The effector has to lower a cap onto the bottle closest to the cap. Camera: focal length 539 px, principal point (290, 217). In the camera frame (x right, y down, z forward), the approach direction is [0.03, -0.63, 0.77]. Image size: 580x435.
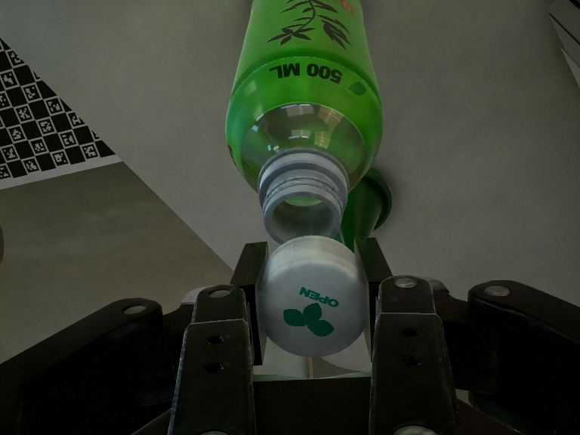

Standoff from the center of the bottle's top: 26.7 mm
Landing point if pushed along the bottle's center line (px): (312, 222)
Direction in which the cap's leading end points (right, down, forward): [0.04, -0.33, 0.94]
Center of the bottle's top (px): (302, 222)
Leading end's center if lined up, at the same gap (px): (301, 281)
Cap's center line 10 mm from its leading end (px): (312, 298)
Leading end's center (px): (312, 281)
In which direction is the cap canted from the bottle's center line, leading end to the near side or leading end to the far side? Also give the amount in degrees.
Far side, 20°
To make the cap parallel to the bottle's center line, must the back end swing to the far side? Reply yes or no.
Yes
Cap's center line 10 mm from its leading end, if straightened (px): (312, 308)
